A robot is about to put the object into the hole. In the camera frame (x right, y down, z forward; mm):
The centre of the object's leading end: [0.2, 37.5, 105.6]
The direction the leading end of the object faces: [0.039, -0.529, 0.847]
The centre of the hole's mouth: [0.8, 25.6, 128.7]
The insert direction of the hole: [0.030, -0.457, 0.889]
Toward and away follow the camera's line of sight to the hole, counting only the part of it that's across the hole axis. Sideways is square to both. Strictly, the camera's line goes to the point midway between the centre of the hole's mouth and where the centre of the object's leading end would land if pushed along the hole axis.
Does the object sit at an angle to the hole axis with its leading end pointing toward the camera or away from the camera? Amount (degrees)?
toward, 5°

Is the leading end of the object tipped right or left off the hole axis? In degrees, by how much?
0°

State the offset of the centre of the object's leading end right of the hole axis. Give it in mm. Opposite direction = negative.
0
